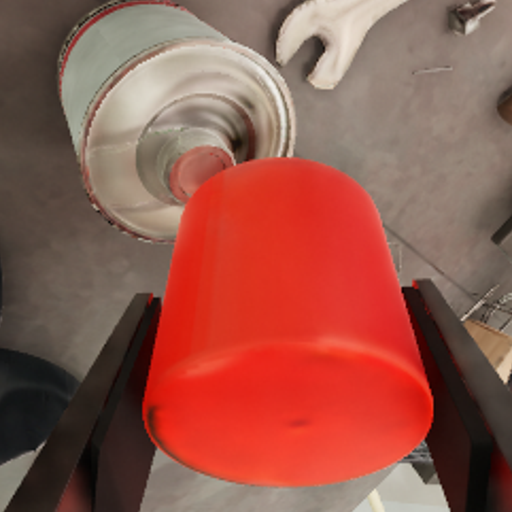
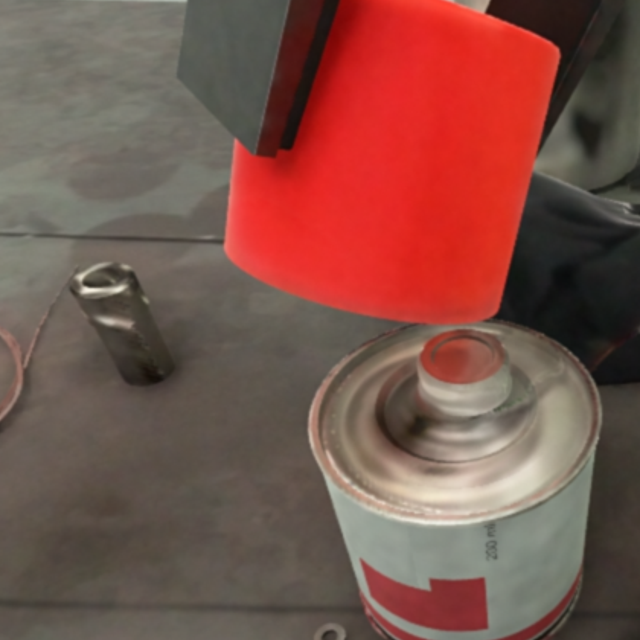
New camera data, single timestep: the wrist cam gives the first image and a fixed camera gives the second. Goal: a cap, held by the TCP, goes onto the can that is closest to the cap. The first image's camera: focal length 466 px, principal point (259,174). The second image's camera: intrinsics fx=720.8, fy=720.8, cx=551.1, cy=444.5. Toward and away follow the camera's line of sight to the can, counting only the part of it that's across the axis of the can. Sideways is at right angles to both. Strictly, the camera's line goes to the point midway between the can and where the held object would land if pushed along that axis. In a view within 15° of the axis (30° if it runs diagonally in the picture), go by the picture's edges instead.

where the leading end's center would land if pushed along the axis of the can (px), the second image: (385,356)
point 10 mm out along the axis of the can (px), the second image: (460,321)
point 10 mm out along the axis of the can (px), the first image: (214,193)
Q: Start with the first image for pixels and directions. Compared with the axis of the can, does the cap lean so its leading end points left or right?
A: right
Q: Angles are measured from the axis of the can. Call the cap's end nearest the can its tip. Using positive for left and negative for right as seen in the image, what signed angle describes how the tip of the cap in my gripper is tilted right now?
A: -25°
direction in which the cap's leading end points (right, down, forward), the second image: [-0.28, 0.86, 0.42]
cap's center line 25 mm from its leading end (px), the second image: (391,149)
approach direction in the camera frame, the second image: [-0.03, 0.67, 0.74]
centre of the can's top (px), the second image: (462,355)
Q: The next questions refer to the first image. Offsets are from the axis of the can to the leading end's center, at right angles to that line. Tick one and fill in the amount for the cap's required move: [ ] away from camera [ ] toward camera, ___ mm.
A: Toward camera, 17.0 mm
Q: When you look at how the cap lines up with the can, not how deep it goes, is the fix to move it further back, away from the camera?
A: No
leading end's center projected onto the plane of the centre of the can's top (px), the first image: (246,198)
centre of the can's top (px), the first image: (202,176)
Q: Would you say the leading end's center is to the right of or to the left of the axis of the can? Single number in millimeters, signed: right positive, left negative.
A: 6.4
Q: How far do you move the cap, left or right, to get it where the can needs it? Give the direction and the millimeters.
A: 6.4 mm left
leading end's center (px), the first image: (279,241)
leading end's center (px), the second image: (369,272)
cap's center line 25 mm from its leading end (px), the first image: (282,315)
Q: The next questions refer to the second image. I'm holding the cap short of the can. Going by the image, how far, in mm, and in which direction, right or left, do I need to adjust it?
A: 18.0 mm, right
